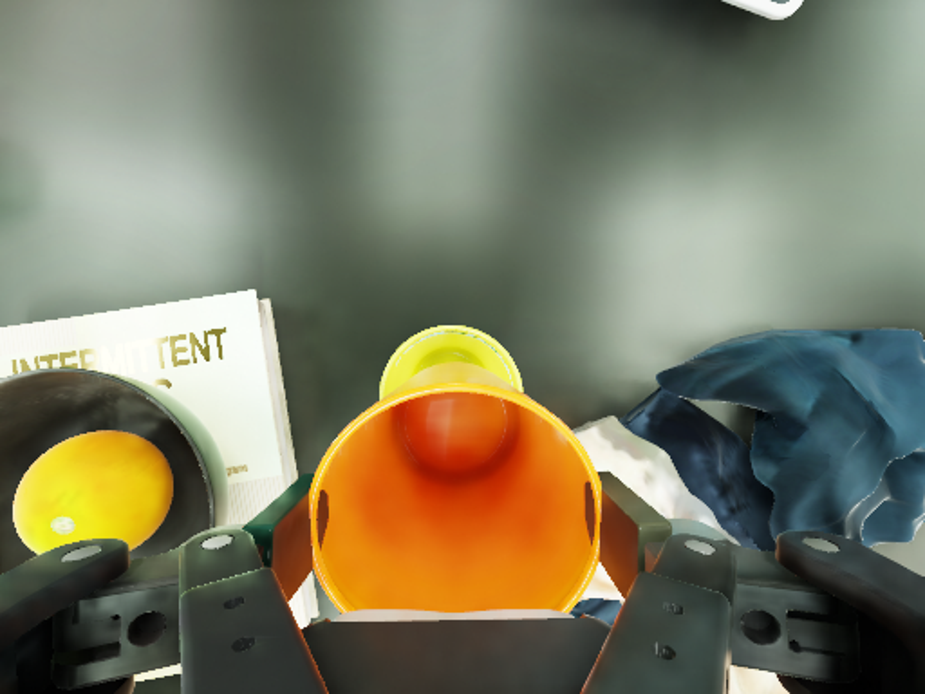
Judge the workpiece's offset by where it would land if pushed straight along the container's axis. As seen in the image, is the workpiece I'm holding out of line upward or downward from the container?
downward

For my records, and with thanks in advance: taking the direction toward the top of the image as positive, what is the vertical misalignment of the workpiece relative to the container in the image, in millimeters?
-7.2 mm

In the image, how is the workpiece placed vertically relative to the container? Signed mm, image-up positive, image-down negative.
-7.2 mm

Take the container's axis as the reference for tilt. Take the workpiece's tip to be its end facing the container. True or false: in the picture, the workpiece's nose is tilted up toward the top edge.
True

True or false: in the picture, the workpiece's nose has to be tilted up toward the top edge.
False
